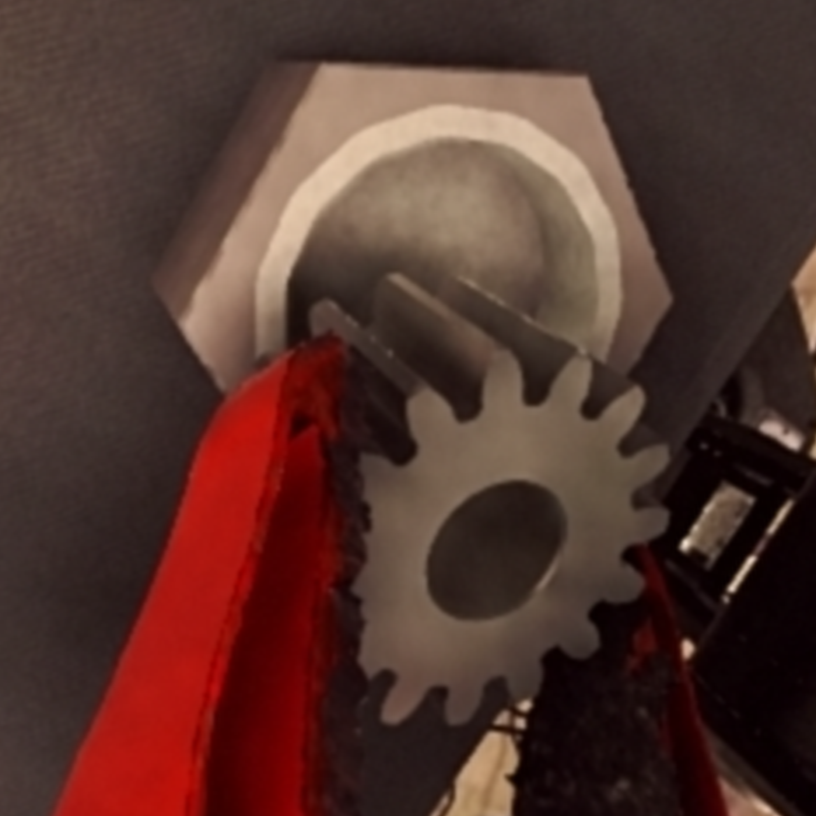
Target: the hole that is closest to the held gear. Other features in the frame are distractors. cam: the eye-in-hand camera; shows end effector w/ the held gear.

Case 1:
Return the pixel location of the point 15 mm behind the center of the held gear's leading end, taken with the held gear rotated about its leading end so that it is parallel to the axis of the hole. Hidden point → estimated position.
(443, 492)
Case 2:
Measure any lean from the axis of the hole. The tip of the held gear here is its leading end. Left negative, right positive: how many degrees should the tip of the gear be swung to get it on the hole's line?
4°
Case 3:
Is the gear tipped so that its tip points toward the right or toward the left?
Its tip points toward the left.
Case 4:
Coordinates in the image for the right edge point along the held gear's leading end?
(546, 417)
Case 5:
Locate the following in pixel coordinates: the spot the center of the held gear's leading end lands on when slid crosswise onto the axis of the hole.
(483, 331)
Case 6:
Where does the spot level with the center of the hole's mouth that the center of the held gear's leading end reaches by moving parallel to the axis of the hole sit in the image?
(367, 417)
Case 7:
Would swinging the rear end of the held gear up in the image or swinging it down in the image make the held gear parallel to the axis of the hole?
Up
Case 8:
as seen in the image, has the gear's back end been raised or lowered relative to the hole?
it's been lowered.
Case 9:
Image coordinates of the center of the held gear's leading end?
(394, 443)
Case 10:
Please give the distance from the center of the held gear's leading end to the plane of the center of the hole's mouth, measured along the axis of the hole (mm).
9.9
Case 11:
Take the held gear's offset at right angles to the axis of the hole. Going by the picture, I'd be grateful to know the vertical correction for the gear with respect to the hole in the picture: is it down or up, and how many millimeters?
Up, 12.7 mm
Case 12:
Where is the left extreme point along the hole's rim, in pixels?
(283, 327)
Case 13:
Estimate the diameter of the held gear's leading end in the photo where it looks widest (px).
359
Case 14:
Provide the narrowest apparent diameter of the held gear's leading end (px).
289
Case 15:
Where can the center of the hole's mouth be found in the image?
(450, 312)
